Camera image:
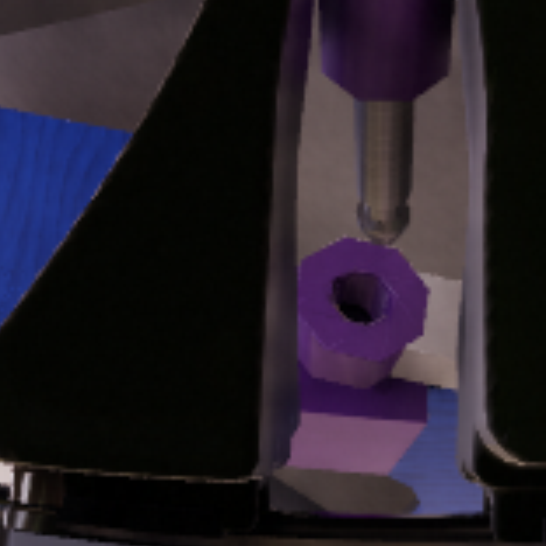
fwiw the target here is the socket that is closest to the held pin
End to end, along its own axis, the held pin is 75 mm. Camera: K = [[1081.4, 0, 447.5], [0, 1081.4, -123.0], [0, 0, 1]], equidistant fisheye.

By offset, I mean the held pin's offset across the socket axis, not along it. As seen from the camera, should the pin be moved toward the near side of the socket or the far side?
near
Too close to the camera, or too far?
Too far.
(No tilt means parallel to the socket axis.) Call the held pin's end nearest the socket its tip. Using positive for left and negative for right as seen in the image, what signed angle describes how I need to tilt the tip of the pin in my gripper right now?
13.0°
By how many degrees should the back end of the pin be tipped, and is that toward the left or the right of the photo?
13.0°, toward the right.
